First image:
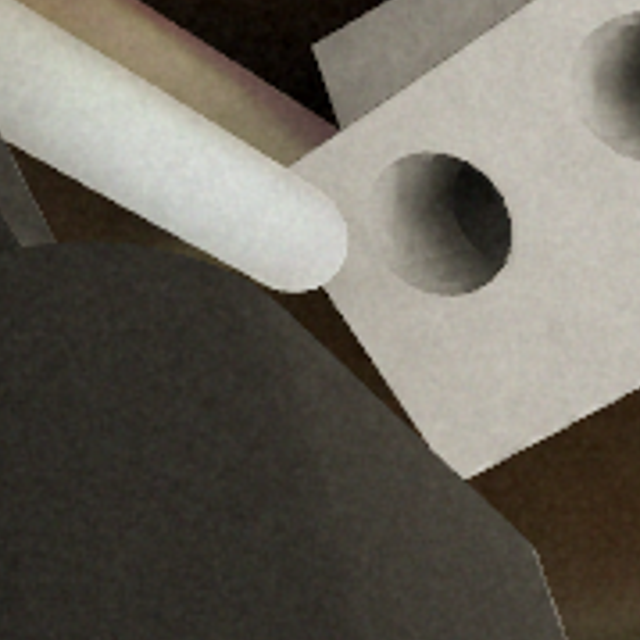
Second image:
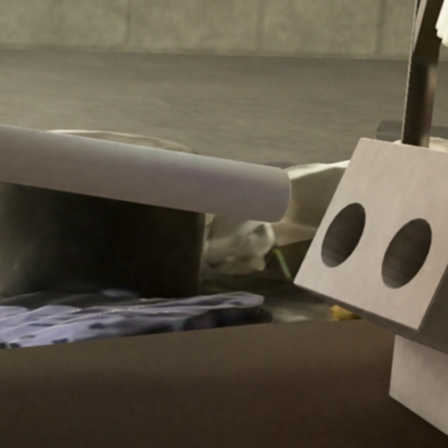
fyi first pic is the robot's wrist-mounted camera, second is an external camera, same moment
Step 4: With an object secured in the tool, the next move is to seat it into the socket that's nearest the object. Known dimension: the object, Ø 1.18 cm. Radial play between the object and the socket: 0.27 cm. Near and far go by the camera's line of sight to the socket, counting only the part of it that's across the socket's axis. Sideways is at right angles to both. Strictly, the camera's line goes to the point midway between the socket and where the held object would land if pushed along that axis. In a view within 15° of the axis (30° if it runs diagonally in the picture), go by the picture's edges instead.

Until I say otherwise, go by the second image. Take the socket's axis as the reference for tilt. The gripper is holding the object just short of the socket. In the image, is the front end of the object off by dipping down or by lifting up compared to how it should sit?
up
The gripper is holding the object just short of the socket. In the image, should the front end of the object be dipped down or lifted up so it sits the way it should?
down
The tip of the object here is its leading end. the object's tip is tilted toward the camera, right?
yes
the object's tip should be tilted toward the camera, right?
no
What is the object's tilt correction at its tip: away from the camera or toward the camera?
The tip needs 8° away from the camera.
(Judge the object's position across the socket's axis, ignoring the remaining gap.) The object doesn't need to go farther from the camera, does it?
Yes, it does.
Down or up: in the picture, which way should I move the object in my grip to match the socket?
up
